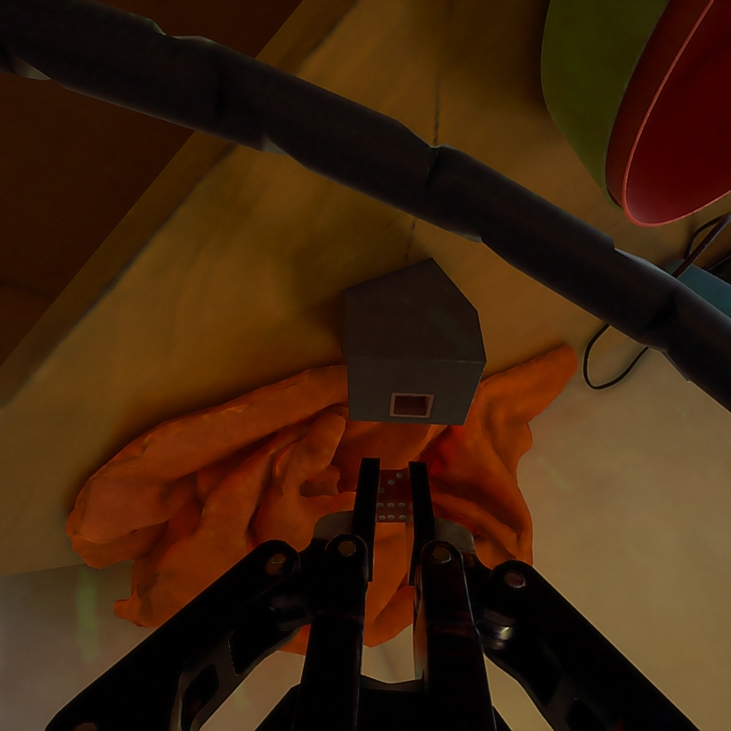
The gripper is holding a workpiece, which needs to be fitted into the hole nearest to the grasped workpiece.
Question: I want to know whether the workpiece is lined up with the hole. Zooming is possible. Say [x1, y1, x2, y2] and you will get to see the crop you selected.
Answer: [290, 330, 510, 550]
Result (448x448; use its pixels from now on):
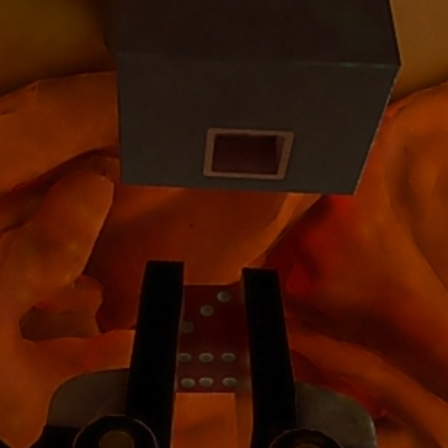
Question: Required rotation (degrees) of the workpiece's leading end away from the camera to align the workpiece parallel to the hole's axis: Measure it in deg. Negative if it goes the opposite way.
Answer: -15
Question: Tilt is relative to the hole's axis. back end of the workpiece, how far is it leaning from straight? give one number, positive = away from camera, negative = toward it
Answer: -15°
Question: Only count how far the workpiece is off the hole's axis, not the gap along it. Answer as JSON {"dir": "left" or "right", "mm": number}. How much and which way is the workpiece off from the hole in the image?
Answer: {"dir": "left", "mm": 8.4}
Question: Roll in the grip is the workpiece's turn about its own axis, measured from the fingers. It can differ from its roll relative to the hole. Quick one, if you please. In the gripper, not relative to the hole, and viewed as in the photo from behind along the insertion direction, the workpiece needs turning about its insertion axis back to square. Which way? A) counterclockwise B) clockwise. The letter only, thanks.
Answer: B
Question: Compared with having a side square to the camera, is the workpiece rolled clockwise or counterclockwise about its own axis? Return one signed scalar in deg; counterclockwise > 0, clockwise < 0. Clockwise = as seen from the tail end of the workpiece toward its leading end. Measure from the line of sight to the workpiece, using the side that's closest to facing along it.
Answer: 3
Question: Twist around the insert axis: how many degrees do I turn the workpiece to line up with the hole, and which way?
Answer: 6°, clockwise
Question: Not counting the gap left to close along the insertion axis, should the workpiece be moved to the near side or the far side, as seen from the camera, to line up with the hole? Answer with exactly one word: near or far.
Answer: near
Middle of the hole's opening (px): [247, 154]
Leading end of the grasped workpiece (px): [207, 308]
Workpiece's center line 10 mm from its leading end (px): [207, 351]
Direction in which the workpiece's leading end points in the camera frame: [0.06, -0.57, 0.82]
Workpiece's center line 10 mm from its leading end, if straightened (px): [207, 358]
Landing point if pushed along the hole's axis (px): [208, 161]
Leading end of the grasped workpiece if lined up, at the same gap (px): [251, 303]
